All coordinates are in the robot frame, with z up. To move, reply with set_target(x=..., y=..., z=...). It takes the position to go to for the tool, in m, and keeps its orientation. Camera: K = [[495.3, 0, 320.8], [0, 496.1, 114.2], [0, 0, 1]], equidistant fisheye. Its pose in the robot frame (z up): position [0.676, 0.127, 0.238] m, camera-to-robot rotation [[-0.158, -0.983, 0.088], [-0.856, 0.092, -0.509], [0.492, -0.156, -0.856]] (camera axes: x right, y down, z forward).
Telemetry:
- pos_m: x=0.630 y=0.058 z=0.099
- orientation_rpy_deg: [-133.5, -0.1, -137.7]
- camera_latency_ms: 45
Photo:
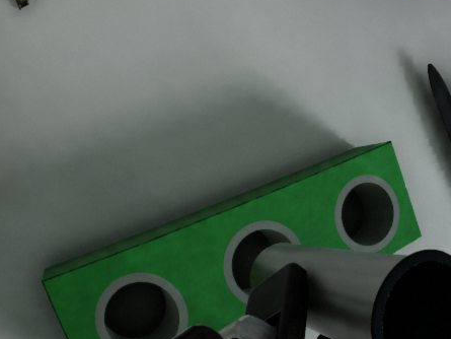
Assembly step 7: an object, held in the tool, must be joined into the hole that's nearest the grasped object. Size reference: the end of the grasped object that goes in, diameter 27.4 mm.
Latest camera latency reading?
45 ms
